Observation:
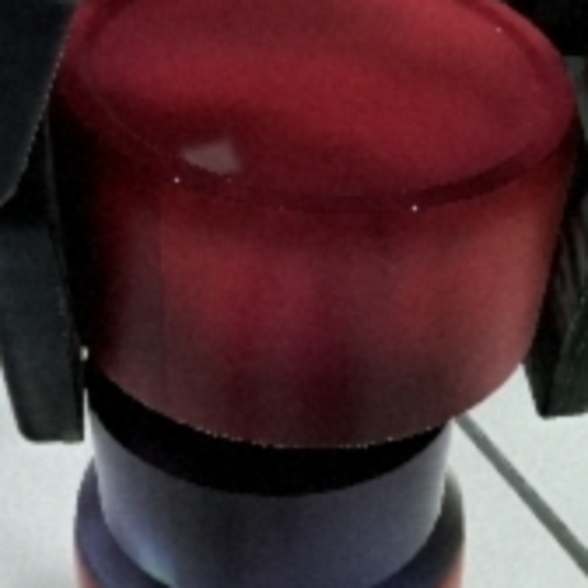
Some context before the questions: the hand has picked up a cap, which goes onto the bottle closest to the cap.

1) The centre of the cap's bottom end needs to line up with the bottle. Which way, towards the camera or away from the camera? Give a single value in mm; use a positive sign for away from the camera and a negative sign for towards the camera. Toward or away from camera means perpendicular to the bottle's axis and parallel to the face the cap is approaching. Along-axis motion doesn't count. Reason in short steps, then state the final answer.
Leading end at (311, 286), bottle at (278, 366)
Gap along the axis ≈ 8.5 mm
Pushed straight on, it lands at (309, 346)
Its miss has a component of 21.1 px away from the camera
Scale that way ≈ 5.46 px/mm
Offset = 21.1 / 5.46 = 3.9 mm
Answer: -3.9
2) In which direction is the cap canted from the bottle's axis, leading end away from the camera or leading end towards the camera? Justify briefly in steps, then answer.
Leading end at (311, 286)
20 mm back along its center line: (321, 127)
If it were straight, that would be at (317, 121)
The difference has a component of 4.5 px towards the camera
At about 4.96 px/mm, that's 4.5 / 4.96 = 0.9 mm
Its top leans asin(0.9 / 20) = 3° that way, so its leading end points away from the camera
Answer: Away
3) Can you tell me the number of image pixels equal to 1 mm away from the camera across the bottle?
5.6
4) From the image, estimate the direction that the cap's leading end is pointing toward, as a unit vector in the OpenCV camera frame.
[-0.17, 0.67, 0.72]
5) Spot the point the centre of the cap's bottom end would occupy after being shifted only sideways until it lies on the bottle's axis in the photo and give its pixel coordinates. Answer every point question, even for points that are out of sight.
(278, 305)
